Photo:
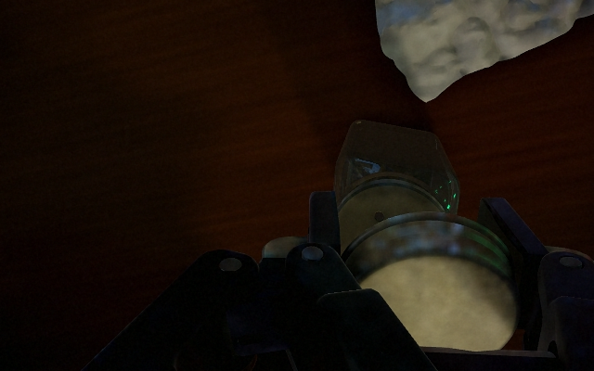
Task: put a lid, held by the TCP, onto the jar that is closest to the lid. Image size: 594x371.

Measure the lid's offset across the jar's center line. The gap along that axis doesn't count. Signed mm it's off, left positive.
-7.4 mm

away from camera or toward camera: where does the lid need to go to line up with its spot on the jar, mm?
away from camera, 2.8 mm

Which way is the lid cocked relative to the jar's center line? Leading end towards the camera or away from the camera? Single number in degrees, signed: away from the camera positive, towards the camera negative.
-24

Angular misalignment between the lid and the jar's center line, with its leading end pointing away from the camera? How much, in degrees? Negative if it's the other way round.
-24
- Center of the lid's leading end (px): (423, 281)
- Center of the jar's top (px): (391, 248)
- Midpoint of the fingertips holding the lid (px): (402, 220)
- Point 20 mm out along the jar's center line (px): (393, 272)
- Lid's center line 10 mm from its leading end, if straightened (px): (427, 298)
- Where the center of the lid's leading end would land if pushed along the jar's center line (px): (413, 236)
